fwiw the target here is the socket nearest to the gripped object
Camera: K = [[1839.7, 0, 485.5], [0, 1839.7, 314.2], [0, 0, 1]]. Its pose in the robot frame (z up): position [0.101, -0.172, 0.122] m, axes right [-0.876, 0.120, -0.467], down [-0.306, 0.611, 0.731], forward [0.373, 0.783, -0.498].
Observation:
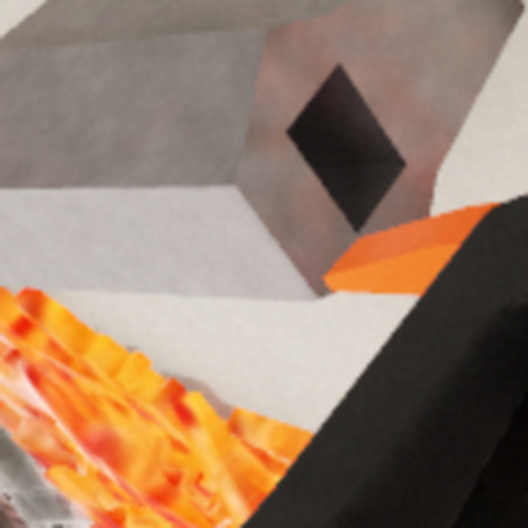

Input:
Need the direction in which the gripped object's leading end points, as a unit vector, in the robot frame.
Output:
[0.92, 0.40, 0.01]
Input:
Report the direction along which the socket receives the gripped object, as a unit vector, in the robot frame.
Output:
[0.92, 0.40, 0.00]
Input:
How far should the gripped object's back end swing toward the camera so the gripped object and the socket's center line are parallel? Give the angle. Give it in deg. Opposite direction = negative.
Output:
0
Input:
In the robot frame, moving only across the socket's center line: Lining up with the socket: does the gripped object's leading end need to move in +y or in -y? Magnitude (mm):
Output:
-y, 2.4 mm
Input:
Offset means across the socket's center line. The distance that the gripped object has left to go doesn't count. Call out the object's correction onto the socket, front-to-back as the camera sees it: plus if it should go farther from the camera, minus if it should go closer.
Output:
+6.2 mm
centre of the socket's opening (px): (348,149)
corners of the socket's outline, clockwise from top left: (339,61), (406,164), (357,234), (285,131)
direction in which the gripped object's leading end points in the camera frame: [-0.76, -0.03, 0.65]
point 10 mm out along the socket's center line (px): (432,146)
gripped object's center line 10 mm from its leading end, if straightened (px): (432,265)
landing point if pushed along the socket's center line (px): (297,261)
